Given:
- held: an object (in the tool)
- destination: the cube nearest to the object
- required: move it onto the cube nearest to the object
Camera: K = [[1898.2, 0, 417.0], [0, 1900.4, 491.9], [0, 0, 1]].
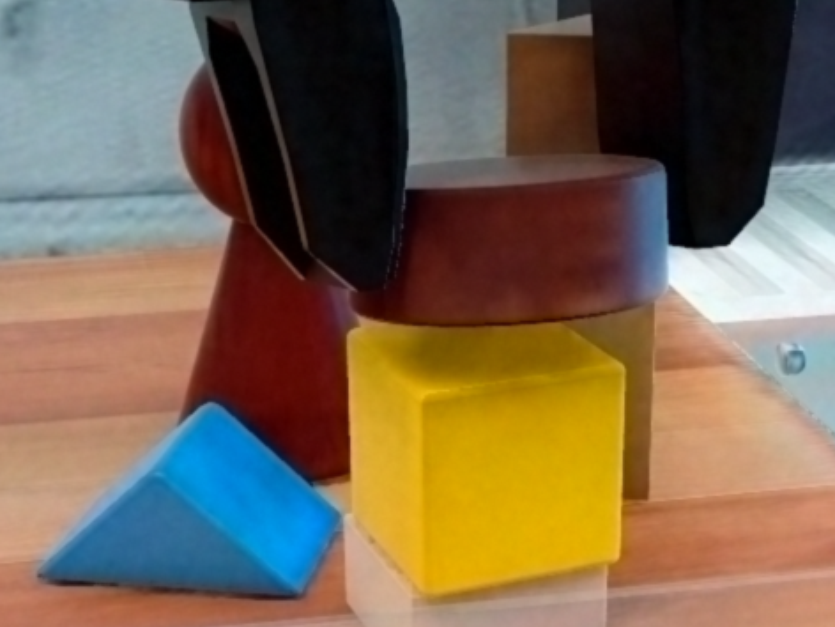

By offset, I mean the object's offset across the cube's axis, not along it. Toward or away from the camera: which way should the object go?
Away from the camera
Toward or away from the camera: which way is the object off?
Toward the camera
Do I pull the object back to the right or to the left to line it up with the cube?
left
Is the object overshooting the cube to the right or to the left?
right
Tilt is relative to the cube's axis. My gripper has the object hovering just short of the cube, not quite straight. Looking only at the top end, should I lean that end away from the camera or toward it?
Toward the camera.
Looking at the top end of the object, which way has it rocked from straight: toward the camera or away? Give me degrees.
Away from the camera, 9°
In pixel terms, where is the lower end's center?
(508, 300)
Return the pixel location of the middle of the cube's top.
(482, 344)
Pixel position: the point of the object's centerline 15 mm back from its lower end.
(502, 182)
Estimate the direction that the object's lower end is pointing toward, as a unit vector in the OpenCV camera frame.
[0.06, 0.97, 0.25]
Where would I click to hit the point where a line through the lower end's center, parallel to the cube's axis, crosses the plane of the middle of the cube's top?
(507, 352)
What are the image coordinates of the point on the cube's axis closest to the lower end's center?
(482, 292)
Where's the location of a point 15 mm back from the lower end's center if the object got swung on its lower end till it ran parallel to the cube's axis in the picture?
(508, 185)
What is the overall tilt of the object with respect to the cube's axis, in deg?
9°
